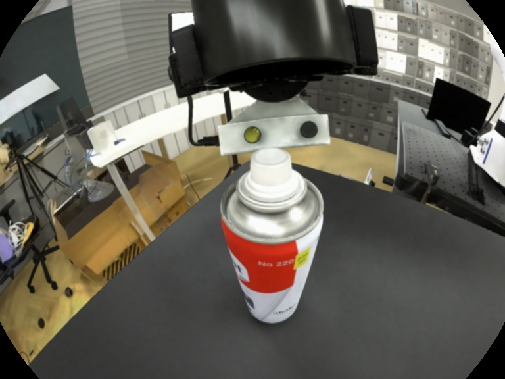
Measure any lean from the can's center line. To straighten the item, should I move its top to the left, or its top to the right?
Top to the right
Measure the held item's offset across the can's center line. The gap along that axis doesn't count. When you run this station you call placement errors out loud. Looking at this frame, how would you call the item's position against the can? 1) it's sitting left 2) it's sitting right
2
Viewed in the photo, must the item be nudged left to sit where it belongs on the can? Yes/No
Yes
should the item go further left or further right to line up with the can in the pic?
further left
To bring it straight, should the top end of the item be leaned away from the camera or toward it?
Lean it 11 degrees toward the camera.
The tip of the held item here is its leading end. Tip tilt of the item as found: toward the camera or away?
As found, the tip is tilted 11° toward the camera.
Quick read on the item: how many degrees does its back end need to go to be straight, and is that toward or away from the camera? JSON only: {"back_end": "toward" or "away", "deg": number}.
{"back_end": "toward", "deg": 11}
